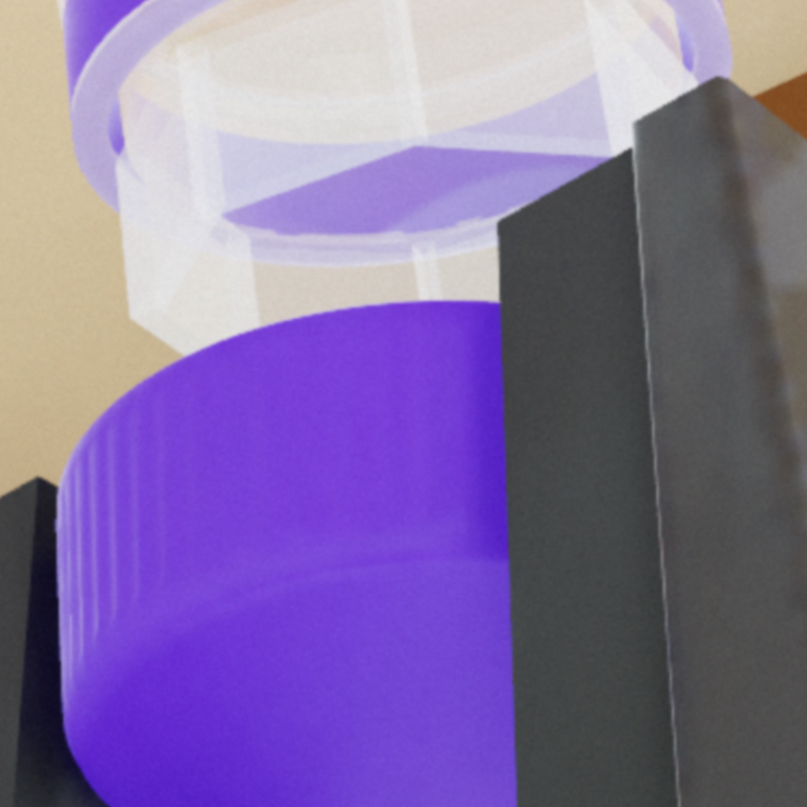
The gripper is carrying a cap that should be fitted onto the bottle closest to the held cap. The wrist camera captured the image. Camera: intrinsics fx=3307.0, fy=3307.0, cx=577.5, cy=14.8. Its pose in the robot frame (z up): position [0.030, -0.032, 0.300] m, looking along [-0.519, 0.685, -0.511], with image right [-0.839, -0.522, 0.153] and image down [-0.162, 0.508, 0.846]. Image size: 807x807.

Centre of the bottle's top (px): (430, 275)
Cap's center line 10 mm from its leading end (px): (429, 698)
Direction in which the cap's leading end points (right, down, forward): [-0.07, -0.77, 0.63]
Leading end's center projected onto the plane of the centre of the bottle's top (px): (395, 328)

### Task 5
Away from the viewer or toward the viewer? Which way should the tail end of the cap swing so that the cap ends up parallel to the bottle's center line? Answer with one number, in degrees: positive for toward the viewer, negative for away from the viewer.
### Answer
-8

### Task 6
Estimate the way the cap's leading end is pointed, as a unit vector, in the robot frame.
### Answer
[-0.14, 0.08, -0.99]

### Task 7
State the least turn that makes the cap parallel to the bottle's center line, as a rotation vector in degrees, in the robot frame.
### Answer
[-5, -8, 0]

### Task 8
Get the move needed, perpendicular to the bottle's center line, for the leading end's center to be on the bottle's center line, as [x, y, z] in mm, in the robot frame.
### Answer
[1.1, -5.2, 0.0]

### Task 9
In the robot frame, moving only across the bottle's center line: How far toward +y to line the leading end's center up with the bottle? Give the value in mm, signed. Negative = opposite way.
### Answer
-5.2

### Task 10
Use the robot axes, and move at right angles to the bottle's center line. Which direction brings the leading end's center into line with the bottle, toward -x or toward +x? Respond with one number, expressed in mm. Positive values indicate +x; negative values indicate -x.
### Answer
1.1

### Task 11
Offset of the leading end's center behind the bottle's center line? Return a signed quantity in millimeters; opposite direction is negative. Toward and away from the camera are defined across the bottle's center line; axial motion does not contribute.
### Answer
4.9

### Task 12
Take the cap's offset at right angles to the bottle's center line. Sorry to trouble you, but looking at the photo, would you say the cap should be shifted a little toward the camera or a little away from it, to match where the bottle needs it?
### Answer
toward

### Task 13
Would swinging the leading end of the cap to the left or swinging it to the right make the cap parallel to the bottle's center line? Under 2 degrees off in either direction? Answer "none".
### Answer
Left
